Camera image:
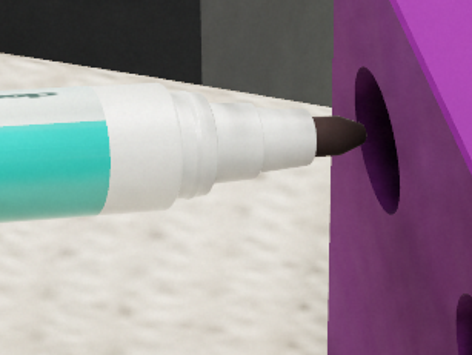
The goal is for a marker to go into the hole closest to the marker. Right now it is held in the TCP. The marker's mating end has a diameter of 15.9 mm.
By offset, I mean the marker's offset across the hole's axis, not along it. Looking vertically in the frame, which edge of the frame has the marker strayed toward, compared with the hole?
The top edge

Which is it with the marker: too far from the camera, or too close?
Too close to the camera, 1.3 mm.

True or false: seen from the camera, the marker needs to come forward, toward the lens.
False

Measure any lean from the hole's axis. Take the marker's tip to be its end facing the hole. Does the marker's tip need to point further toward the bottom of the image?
No

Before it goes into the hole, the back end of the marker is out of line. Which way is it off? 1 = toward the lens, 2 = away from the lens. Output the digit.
1
